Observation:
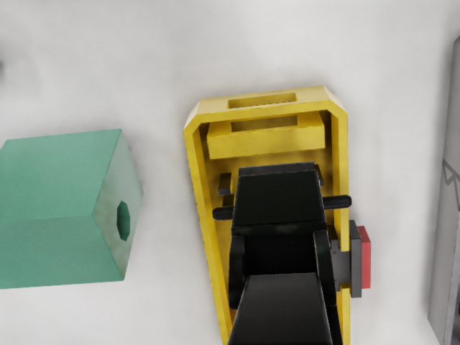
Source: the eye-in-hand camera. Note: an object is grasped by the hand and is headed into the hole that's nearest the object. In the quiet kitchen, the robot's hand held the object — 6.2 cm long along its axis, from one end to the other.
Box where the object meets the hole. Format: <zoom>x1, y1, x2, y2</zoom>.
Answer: <zoom>60, 100, 250, 290</zoom>
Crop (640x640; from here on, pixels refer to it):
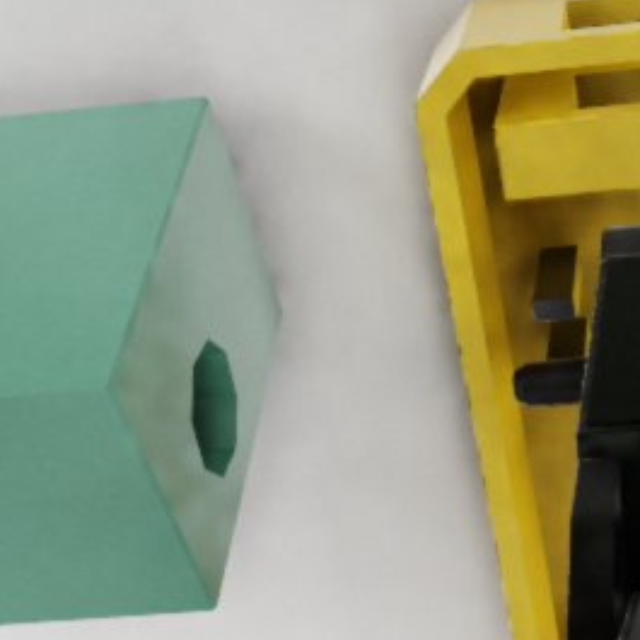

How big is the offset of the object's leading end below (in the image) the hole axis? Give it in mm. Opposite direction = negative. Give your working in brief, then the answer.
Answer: Leading end at (514, 386), hole at (215, 408)
Gap along the axis ≈ 40.9 mm
Pushed straight in, it lands at (221, 409)
Its miss has a component of 2.1 px down in the image
Scale that way ≈ 7.36 px/mm
Offset = 2.1 / 7.36 = 0.3 mm
Answer: +0.3

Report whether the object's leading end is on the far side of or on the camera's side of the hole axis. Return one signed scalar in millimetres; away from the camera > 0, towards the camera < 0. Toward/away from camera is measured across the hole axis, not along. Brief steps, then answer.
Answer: Leading end at (514, 386), hole at (215, 408)
Gap along the axis ≈ 40.9 mm
Pushed straight in, it lands at (221, 409)
Its miss has a component of 5.8 px away from the camera
Scale that way ≈ 2.44 px/mm
Offset = 5.8 / 2.44 = 2.4 mm
Answer: +2.4

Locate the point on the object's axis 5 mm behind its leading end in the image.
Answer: (551, 382)

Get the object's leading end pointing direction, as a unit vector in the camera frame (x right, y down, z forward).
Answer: [-0.99, 0.11, 0.09]

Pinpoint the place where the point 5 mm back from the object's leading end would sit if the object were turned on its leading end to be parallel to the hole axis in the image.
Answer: (551, 383)

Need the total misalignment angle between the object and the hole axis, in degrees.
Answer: 1°
